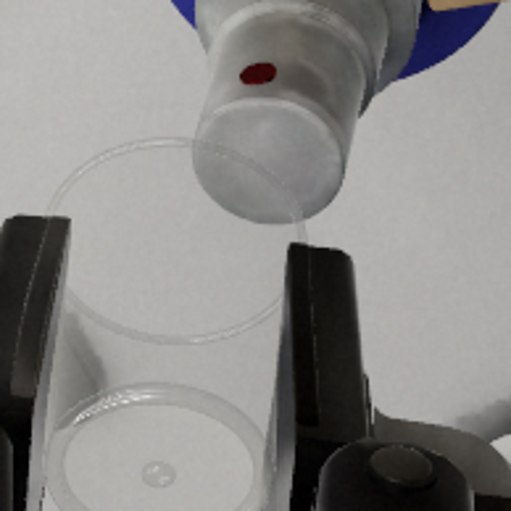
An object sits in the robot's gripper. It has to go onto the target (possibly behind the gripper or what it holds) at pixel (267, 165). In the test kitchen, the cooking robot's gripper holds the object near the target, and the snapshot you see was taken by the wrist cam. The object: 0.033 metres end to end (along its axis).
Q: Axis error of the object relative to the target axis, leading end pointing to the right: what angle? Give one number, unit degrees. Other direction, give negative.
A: -8

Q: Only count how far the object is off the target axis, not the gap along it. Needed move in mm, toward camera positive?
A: -1.0 mm

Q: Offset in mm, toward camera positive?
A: 1.0 mm
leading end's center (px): [174, 241]
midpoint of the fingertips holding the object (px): [168, 324]
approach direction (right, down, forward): [0.18, -0.53, 0.83]
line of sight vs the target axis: 37°
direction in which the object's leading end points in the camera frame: [0.04, -0.55, 0.83]
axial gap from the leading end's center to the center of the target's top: 18.4 mm
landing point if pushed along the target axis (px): [206, 140]
